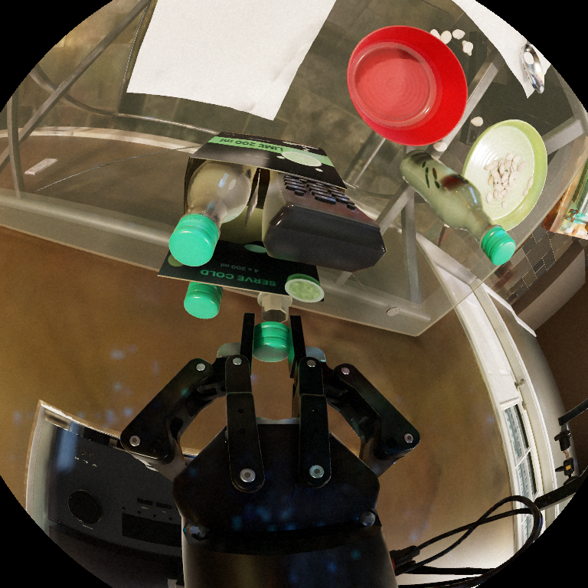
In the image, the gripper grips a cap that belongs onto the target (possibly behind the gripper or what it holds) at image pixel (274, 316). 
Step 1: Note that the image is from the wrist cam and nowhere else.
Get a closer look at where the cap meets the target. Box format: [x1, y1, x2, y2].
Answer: [210, 290, 310, 390]
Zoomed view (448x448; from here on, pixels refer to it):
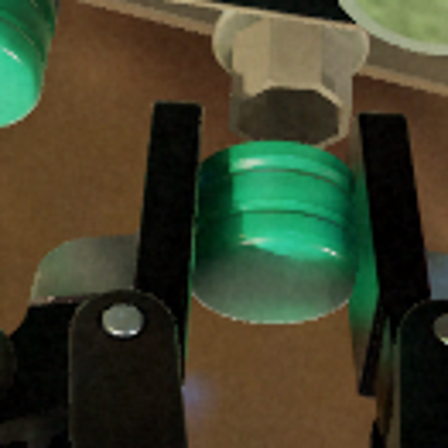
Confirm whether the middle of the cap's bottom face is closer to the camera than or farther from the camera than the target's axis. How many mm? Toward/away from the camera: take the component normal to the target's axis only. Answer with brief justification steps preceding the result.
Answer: Leading end at (272, 189), target at (289, 119)
Gap along the axis ≈ 13.6 mm
Pushed straight on, it lands at (274, 115)
Its miss has a component of 3.7 px closer to the camera
Scale that way ≈ 3.75 px/mm
Offset = 3.7 / 3.75 = 1.0 mm
Final answer: Closer, 1.0 mm
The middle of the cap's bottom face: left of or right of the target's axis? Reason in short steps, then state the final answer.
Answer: Leading end at (272, 189), target at (289, 119)
Gap along the axis ≈ 13.6 mm
Pushed straight on, it lands at (274, 115)
Its miss has a component of 15.1 px left
Scale that way ≈ 6.37 px/mm
Offset = 15.1 / 6.37 = 2.4 mm
Final answer: Left
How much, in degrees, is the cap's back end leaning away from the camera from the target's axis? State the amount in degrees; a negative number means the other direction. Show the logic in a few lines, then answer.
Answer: If it were straight, the cap would be seen about 58° from end-on
It's seen about 56° from end-on
Its back end leans 58 - 56 = 2° closer to the camera, so its leading end points farther from the camera
Final answer: -2
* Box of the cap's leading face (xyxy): [187, 138, 358, 234]
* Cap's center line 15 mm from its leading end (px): (273, 278)
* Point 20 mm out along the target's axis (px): (288, 230)
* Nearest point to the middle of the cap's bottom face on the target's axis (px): (288, 193)
